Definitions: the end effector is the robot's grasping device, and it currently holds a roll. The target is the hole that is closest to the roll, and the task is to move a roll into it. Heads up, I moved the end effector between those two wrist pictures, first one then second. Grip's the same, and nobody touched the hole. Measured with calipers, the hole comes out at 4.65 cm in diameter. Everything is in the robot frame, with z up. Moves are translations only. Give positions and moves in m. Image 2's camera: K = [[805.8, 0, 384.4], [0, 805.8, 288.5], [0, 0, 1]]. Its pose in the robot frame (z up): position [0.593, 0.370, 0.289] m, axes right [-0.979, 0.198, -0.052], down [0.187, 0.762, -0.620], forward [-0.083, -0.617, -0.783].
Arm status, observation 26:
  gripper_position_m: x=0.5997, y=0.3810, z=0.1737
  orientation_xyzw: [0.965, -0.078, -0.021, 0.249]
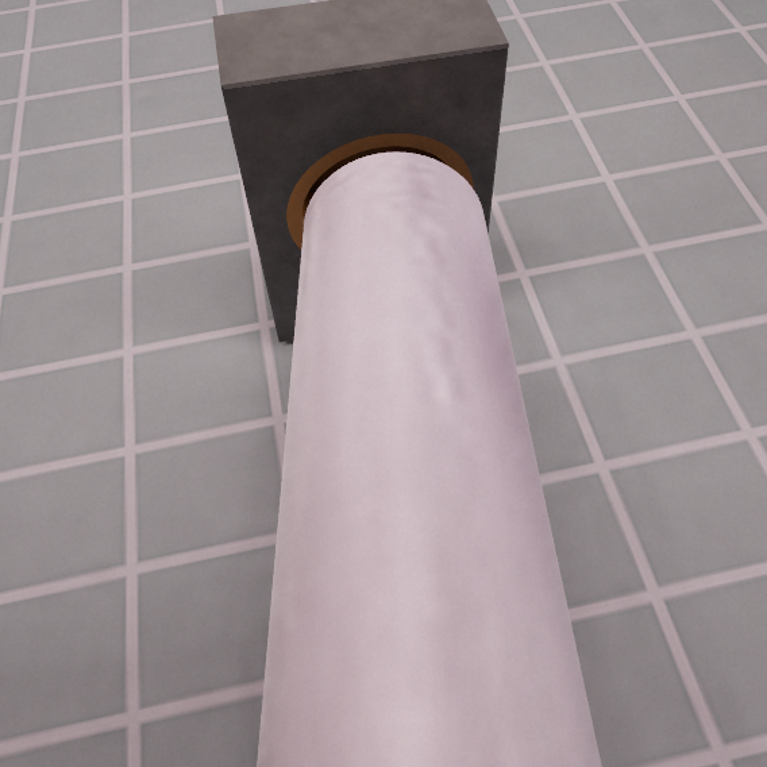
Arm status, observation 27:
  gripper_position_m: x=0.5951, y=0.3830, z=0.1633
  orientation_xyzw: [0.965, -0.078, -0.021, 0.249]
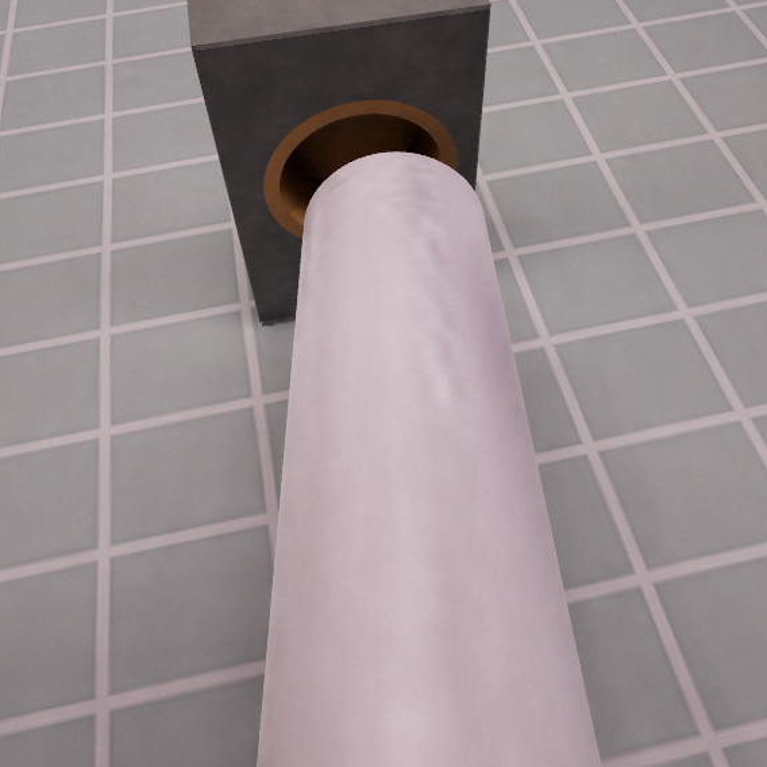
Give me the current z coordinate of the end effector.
0.1633 m

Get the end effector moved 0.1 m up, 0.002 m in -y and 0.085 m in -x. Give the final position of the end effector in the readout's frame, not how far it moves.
x=0.5101, y=0.3810, z=0.2633

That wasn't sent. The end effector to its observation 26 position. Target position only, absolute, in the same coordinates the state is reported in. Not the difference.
x=0.5997, y=0.3810, z=0.1737
